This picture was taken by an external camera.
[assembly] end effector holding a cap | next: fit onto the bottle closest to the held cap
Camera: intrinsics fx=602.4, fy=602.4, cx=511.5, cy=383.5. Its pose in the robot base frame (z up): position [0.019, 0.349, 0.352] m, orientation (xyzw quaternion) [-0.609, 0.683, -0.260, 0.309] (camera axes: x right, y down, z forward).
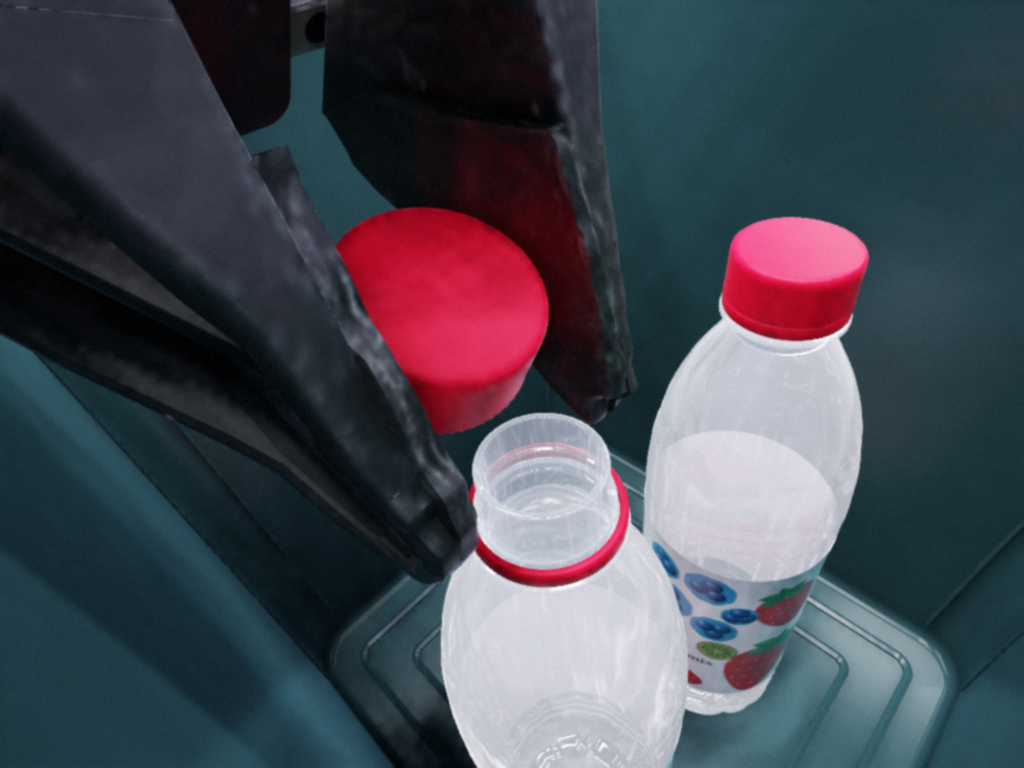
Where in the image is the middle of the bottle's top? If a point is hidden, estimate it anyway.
(540,461)
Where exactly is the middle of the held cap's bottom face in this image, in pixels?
(428,341)
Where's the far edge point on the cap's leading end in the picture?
(427,262)
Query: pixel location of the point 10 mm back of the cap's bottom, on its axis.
(438,301)
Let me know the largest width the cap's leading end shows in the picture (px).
210 px
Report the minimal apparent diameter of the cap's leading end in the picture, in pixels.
170 px
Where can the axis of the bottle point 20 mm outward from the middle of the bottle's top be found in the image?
(531,378)
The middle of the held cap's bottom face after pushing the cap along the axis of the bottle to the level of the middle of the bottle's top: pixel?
(457,454)
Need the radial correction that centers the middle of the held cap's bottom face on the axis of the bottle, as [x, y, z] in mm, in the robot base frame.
[-3.9, -15.0, 0.0]
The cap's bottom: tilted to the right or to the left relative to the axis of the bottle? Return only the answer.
Left
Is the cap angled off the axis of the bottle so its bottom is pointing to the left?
Yes
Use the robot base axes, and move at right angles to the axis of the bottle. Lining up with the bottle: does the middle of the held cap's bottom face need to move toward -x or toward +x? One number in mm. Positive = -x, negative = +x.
4
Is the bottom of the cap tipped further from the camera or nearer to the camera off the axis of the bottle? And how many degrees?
Further, 20°
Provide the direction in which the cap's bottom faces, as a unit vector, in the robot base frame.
[0.29, 0.33, -0.90]
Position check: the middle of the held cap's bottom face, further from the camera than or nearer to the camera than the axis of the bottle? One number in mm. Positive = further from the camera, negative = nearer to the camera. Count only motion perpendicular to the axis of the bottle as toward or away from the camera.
5
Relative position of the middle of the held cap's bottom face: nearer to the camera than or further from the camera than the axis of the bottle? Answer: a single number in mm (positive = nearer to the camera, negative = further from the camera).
-5
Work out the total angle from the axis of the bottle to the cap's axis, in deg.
26°
